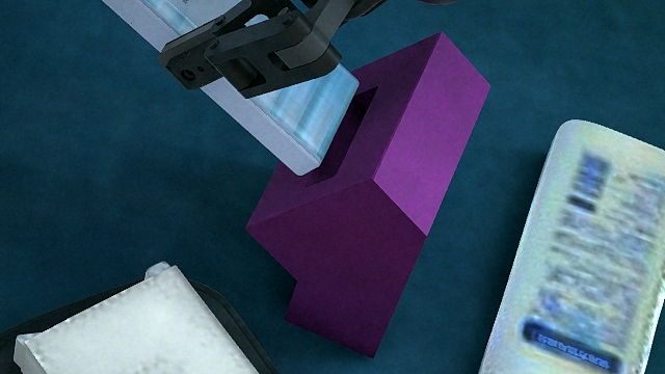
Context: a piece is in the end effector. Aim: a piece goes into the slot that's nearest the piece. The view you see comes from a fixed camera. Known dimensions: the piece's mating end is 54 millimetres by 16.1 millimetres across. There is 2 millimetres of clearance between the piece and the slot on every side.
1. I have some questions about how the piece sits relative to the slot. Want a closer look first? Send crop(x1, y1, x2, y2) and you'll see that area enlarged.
crop(170, 0, 490, 320)
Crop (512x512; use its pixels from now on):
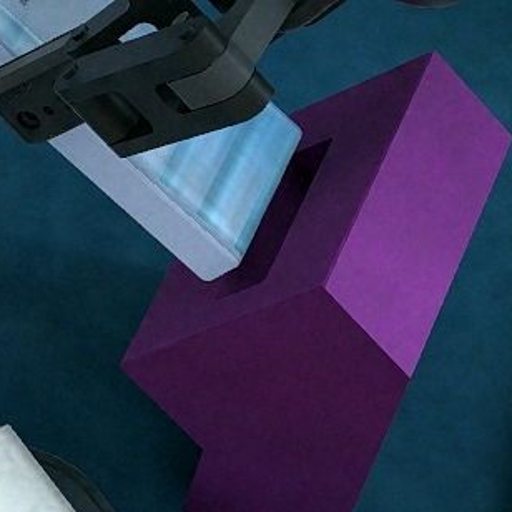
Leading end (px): (257, 208)
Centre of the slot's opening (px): (274, 217)
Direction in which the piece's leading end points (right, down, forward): [0.69, 0.63, 0.34]
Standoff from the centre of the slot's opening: 5 mm
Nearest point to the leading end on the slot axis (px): (262, 205)
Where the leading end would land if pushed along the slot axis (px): (268, 220)

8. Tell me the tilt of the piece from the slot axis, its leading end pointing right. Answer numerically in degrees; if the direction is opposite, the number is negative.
3

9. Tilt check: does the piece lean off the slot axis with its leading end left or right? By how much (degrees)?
Right, 3 deg

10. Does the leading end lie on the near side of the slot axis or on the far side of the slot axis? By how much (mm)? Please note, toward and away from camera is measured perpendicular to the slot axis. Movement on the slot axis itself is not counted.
Far side, 2 mm

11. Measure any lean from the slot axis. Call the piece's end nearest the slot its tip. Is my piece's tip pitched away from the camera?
No.

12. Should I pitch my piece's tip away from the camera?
Yes.
